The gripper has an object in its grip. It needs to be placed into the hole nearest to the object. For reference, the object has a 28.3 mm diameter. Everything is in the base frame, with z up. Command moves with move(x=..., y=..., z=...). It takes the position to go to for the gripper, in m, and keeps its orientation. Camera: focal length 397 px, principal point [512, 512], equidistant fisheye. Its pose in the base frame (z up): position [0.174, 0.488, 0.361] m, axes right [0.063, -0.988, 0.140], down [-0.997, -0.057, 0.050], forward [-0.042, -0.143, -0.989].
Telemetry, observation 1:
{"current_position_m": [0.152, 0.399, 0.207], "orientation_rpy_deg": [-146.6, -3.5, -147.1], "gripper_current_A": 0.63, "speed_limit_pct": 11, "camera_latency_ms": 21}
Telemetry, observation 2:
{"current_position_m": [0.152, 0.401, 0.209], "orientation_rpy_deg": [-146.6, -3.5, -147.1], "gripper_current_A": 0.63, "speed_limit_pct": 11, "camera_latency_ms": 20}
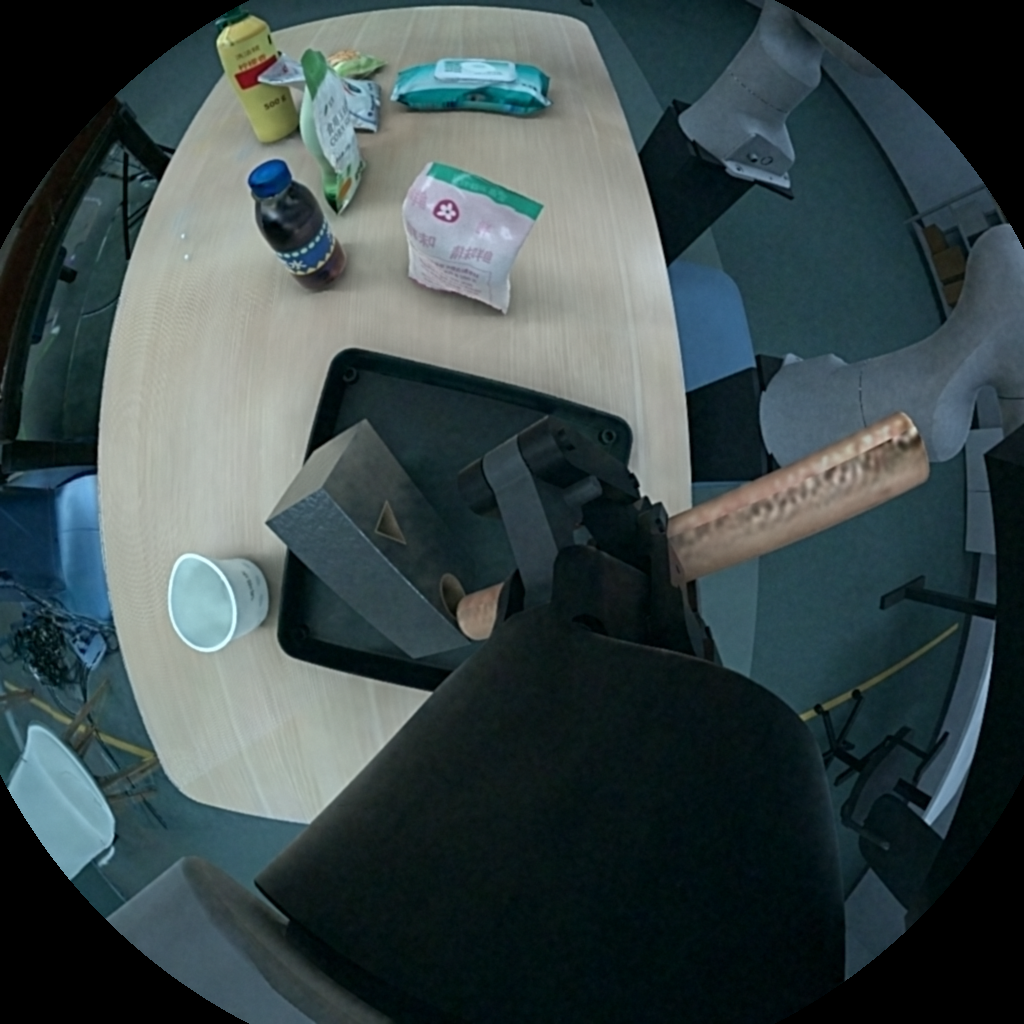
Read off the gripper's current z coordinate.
0.209 m

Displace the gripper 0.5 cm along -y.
move(x=0.152, y=0.396, z=0.209)
